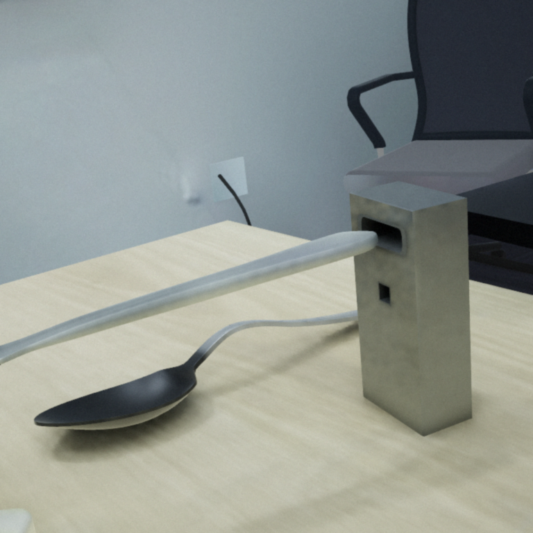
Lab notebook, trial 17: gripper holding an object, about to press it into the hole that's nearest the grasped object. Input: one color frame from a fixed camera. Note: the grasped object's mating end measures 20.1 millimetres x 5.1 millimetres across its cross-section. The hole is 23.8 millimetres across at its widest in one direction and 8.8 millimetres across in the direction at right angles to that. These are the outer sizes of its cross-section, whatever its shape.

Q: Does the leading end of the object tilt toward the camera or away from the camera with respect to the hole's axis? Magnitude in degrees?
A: toward, 1°
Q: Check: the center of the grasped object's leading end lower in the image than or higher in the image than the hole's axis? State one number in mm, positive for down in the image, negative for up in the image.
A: -0.4
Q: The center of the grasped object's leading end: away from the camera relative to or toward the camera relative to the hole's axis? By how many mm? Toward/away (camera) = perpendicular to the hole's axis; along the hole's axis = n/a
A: toward, 0.4 mm
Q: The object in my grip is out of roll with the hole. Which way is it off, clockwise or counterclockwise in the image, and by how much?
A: Counterclockwise, by 7°.
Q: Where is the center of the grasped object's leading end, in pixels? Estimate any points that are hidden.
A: [373, 235]
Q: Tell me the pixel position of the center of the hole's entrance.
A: [381, 234]
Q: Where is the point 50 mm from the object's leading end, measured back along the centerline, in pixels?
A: [239, 276]
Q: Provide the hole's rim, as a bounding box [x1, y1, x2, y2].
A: [360, 215, 402, 255]
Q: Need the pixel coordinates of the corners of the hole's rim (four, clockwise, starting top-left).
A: [360, 215], [401, 229], [402, 255], [362, 239]
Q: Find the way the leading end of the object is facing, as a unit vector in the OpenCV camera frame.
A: [0.88, -0.27, 0.38]
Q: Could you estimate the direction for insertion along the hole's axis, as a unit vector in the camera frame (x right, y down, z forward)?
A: [0.89, -0.23, 0.41]
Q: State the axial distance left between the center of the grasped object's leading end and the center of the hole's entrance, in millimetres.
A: 3.2 mm
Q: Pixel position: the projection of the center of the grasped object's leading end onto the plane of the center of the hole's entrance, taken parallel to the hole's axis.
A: [381, 233]
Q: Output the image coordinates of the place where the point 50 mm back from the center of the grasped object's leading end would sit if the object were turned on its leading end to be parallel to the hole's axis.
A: [239, 269]
